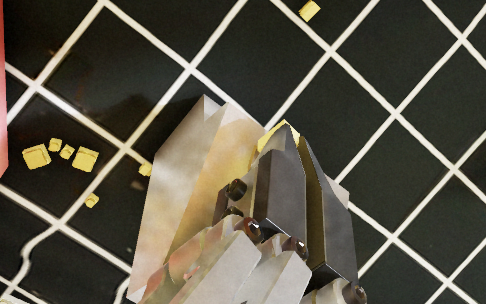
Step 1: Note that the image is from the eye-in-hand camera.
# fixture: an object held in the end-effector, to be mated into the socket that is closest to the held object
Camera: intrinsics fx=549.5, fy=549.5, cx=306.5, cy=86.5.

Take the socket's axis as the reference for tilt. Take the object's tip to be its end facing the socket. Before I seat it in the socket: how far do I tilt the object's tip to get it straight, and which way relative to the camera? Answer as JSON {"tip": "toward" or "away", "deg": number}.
{"tip": "away", "deg": 18}

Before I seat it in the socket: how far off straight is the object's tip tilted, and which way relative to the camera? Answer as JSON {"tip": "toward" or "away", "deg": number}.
{"tip": "toward", "deg": 18}

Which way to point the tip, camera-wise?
Away from the camera.

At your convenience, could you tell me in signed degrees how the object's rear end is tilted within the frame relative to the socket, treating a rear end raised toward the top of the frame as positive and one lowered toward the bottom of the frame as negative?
+3°

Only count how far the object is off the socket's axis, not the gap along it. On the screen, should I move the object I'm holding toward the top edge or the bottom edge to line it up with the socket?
bottom
